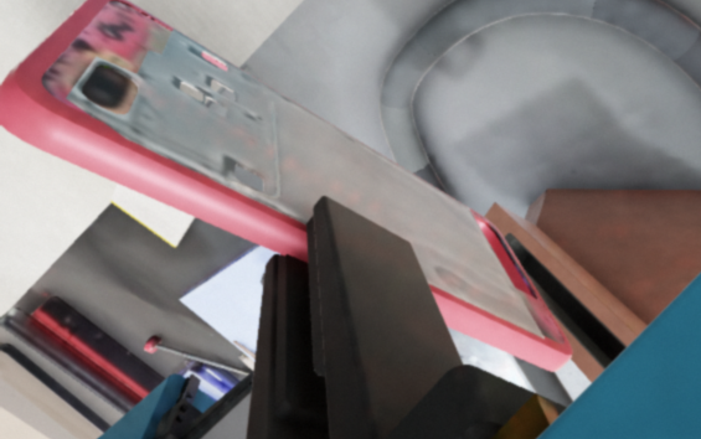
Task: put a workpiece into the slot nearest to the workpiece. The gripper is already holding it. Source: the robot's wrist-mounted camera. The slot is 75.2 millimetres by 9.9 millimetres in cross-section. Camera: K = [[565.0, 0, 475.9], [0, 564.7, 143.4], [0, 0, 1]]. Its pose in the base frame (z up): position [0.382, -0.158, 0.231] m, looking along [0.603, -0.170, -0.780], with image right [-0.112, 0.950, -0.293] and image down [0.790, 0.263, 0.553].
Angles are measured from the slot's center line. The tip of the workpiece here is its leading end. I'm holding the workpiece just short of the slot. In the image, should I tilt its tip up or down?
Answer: Up
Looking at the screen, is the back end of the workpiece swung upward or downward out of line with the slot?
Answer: upward
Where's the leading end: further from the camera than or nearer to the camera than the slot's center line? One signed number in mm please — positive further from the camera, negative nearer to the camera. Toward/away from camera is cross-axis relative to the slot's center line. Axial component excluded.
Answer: -8.6
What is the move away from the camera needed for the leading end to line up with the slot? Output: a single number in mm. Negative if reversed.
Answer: 8.6
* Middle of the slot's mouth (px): (556, 297)
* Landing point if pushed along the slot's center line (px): (570, 310)
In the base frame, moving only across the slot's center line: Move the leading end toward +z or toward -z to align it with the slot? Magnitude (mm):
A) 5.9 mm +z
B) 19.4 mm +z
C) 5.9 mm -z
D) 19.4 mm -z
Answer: C
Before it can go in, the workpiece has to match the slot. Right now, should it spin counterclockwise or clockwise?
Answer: counterclockwise
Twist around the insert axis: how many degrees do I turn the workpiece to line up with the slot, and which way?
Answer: 8.0°, counterclockwise
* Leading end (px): (527, 289)
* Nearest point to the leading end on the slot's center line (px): (513, 276)
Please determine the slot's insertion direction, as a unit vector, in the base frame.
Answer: [0.63, 0.66, -0.41]
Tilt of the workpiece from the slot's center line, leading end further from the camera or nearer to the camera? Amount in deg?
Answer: 3.5 degrees nearer
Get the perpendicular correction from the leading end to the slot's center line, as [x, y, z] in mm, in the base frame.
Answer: [2.5, -6.1, -5.9]
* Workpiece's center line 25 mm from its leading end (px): (477, 262)
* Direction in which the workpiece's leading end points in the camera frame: [0.69, 0.49, 0.53]
